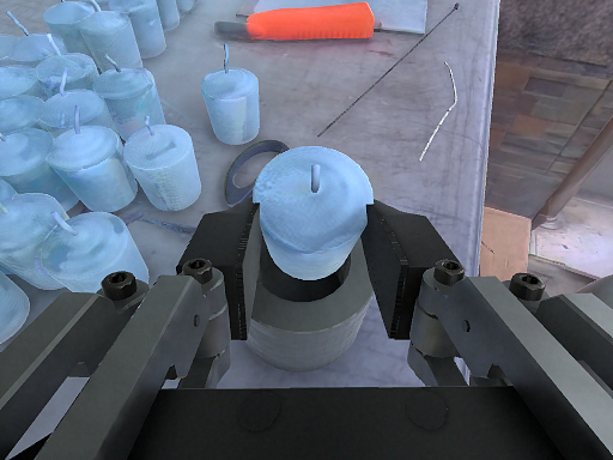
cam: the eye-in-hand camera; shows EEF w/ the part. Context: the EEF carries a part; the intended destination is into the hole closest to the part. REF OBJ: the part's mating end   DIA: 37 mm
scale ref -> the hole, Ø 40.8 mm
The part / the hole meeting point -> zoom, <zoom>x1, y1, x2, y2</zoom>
<zoom>120, 100, 420, 400</zoom>
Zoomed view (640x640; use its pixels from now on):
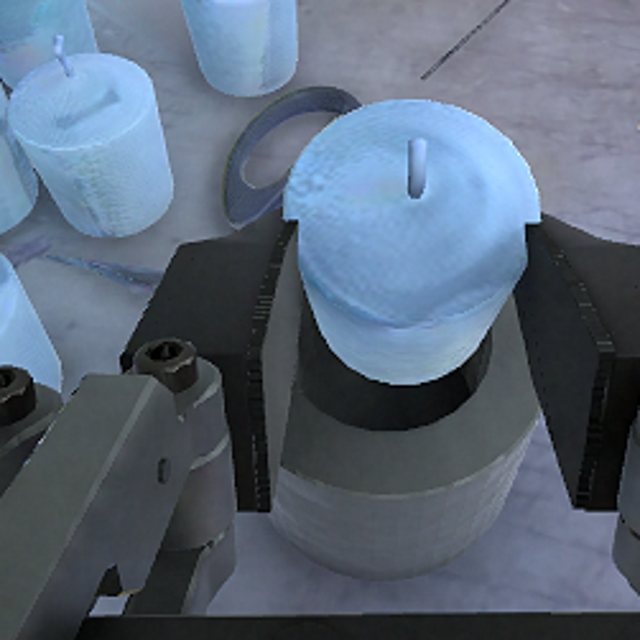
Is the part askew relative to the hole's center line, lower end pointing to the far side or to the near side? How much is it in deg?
11.8° to the far side
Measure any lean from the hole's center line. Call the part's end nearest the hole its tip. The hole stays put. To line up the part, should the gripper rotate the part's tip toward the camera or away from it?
Rotate the tip 11.8° toward the camera.
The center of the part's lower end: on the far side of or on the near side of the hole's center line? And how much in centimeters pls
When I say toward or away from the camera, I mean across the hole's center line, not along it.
0.5 cm to the far side
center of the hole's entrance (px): [387, 334]
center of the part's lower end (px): [402, 303]
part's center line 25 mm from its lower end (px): [408, 248]
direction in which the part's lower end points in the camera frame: [-0.03, 0.39, 0.92]
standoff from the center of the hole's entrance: 0.4 cm
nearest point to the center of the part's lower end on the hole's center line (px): [388, 323]
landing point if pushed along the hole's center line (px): [401, 315]
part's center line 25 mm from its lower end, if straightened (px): [408, 222]
